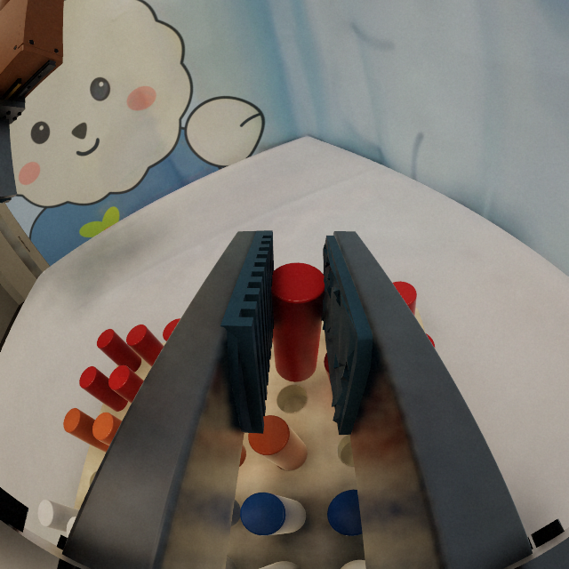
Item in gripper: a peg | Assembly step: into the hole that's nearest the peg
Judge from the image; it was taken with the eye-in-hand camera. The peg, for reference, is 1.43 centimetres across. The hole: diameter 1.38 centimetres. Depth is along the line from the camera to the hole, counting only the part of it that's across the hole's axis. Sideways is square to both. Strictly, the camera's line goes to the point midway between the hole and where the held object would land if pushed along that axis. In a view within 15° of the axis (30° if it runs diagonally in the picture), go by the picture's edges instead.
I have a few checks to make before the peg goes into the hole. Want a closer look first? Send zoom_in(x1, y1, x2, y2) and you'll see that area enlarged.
zoom_in(140, 270, 360, 490)
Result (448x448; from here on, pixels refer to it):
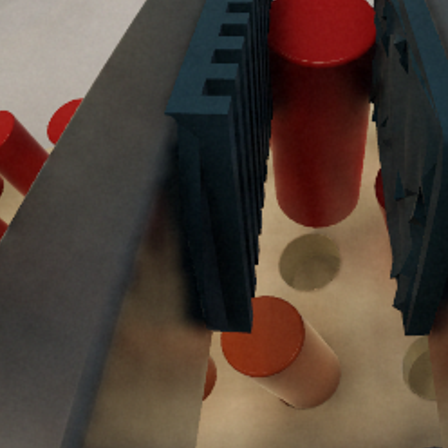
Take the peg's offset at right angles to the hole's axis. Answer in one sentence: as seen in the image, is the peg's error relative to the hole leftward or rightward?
Its error is rightward.
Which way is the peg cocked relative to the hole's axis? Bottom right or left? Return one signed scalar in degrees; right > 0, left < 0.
-12.8
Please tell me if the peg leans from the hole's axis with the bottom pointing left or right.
left
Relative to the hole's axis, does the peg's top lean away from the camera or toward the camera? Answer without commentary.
toward
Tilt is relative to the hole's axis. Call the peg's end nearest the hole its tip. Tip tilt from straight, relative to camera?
6.8° away from the camera.
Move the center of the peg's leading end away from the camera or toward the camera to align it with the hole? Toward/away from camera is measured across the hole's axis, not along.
away
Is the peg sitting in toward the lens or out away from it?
in
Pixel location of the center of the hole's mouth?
(308, 261)
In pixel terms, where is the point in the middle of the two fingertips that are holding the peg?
(319, 8)
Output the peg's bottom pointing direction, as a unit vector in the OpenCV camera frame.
[0.02, 0.72, 0.69]
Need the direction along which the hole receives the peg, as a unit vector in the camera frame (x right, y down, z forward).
[0.27, 0.70, 0.66]
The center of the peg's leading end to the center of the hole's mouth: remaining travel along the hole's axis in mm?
32.2 mm
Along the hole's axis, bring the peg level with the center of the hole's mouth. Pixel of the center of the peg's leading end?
(353, 264)
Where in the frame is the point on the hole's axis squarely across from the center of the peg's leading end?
(263, 189)
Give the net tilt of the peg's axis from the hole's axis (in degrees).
14.4°
